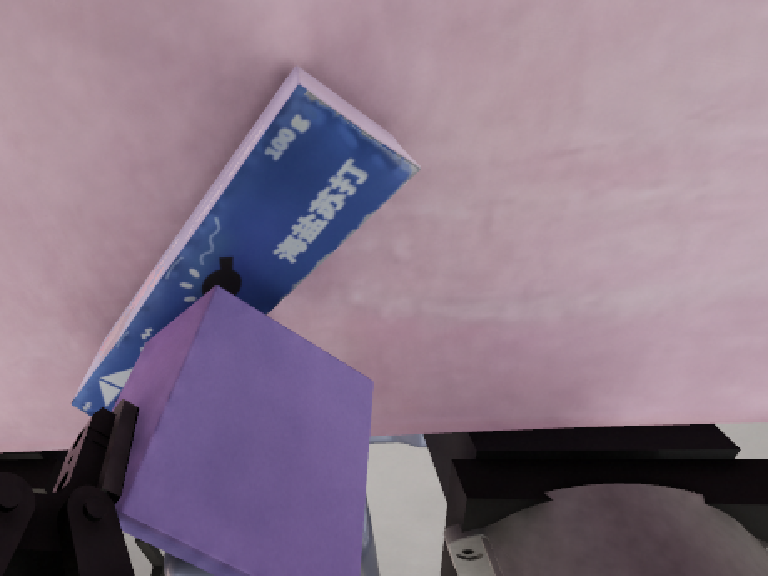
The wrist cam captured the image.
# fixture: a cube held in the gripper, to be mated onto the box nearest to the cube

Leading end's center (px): (245, 358)
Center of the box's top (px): (193, 323)
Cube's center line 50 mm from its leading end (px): (207, 487)
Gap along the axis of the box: 16 mm
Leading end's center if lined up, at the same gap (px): (187, 348)
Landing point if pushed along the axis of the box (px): (247, 331)
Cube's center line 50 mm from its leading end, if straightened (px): (237, 478)

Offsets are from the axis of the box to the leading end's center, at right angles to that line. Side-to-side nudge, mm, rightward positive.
-25 mm

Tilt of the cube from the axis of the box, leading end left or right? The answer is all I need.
Right

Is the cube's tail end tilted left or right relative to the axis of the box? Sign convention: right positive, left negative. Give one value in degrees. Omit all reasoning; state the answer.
-10

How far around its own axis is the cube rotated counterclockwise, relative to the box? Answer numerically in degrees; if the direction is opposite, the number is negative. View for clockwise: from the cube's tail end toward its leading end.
-1

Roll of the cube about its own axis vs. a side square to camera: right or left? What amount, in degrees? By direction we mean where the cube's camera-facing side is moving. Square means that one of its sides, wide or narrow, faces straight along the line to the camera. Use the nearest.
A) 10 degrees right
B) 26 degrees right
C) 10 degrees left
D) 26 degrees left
B

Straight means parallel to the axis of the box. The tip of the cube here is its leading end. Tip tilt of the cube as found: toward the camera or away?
As found, the tip is tilted 17° toward the camera.

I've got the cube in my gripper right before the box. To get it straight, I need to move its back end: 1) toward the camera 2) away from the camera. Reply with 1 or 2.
1
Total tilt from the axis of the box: 20 degrees
